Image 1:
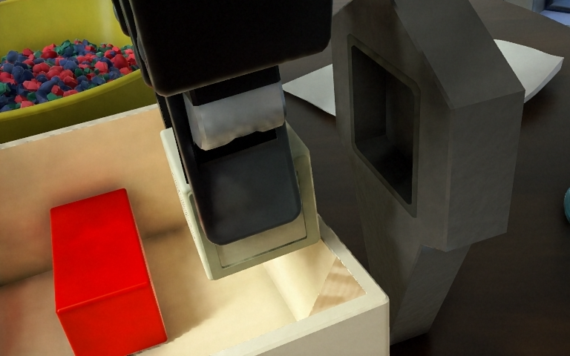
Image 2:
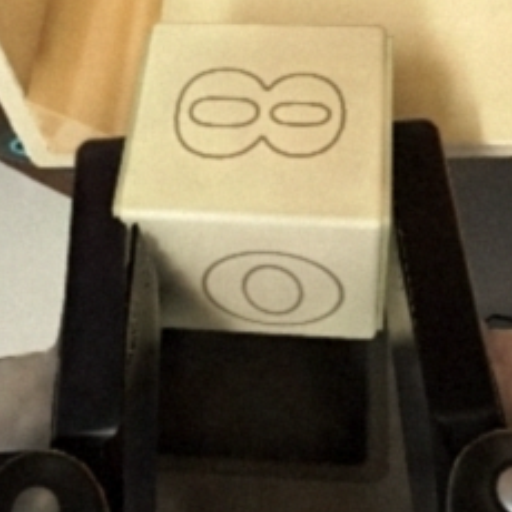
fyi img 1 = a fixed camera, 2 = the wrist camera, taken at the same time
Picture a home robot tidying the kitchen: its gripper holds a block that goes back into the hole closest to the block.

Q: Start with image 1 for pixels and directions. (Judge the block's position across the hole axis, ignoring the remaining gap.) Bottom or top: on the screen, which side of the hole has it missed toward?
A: bottom
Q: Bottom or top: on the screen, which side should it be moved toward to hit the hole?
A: top
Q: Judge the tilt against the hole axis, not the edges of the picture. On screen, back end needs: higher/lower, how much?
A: Higher, 3°
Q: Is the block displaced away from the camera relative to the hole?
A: Yes
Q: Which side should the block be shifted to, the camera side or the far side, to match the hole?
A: The camera side, 6.1 mm.
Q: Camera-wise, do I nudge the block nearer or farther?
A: nearer
